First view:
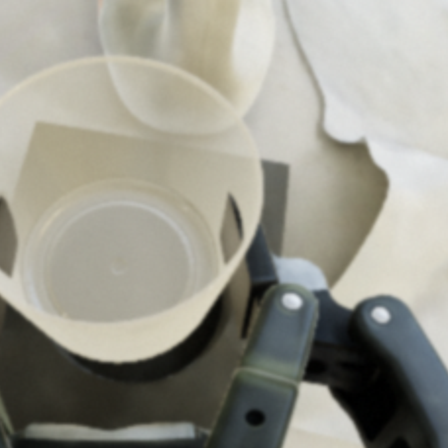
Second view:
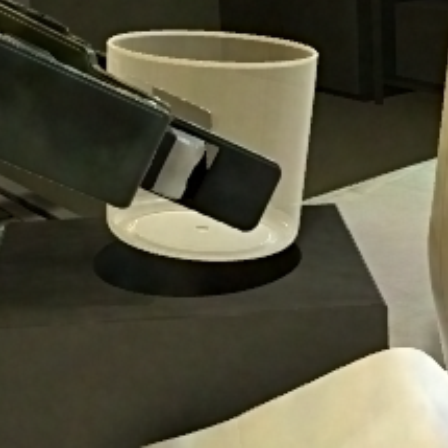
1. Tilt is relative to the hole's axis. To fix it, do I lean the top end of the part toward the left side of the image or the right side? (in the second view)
Left side
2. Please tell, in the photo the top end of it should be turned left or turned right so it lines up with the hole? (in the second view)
left
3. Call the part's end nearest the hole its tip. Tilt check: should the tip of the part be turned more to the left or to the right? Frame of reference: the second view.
right
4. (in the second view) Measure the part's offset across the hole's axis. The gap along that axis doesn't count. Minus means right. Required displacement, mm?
2.0 mm
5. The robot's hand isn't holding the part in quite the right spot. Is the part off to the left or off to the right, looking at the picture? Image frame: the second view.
It's off to the right.
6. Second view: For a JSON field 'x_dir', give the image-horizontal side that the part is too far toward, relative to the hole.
right
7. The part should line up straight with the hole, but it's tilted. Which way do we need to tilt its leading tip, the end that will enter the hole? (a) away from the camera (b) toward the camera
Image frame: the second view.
a
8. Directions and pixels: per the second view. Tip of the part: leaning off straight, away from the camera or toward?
Toward
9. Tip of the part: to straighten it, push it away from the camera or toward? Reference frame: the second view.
Away
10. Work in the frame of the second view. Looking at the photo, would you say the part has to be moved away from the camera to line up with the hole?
No
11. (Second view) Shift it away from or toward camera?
Toward
